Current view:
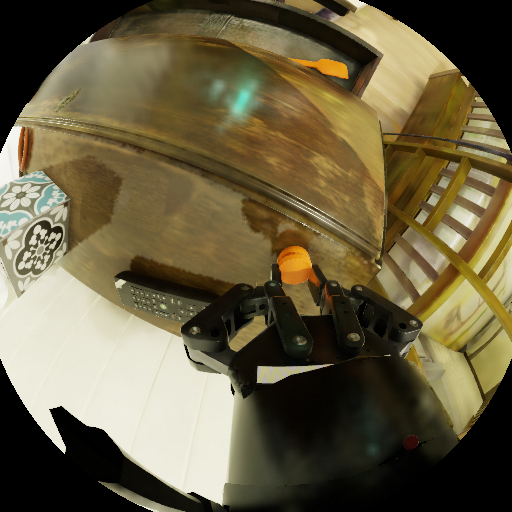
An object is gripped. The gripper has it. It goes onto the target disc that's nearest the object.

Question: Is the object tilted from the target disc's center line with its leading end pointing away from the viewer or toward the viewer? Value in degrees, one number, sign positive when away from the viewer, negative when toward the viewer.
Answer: -8.4
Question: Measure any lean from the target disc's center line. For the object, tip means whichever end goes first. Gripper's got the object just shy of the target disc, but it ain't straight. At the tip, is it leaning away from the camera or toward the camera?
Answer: Toward
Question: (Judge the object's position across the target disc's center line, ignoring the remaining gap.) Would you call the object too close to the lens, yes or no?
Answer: Yes
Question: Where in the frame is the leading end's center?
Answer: (294, 267)
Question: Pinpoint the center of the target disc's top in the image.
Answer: (293, 266)
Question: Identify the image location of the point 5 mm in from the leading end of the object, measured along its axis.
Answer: (294, 271)
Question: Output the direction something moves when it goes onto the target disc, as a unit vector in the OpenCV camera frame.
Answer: [0.07, -0.52, 0.85]
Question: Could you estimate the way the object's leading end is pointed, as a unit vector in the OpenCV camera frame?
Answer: [0.05, -0.64, 0.77]
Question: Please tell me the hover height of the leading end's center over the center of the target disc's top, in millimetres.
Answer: 7.6 mm
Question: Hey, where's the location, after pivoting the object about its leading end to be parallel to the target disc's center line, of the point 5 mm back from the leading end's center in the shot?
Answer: (294, 270)
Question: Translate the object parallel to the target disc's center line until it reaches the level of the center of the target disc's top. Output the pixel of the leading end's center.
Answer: (293, 262)
